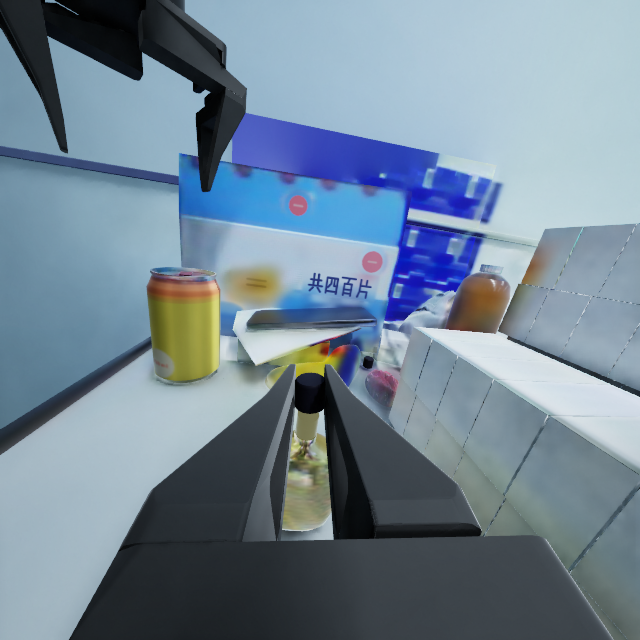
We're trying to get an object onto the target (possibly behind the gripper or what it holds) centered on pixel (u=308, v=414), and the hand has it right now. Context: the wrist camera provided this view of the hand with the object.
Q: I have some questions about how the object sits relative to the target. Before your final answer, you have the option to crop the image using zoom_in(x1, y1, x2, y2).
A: zoom_in(250, 350, 350, 450)
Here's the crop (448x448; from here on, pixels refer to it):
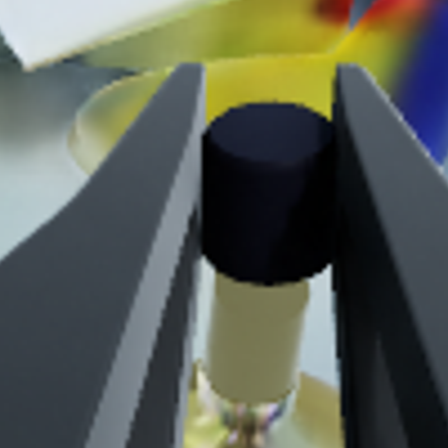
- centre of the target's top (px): (262, 287)
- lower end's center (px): (269, 246)
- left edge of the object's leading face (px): (200, 242)
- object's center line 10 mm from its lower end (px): (271, 163)
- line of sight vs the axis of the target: 50 degrees
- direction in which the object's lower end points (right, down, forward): [-0.03, 0.97, 0.23]
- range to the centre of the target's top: 12.8 cm
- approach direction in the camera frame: [-0.14, 0.94, 0.30]
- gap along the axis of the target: 1.0 cm
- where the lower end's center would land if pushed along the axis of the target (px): (258, 318)

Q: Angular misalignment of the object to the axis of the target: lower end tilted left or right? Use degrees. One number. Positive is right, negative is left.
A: 6

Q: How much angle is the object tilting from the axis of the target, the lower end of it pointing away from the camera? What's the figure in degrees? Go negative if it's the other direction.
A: -4

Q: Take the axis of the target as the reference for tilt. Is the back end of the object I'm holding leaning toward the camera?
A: No.

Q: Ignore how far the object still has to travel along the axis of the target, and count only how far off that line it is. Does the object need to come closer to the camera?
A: No.

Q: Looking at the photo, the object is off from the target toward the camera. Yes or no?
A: Yes
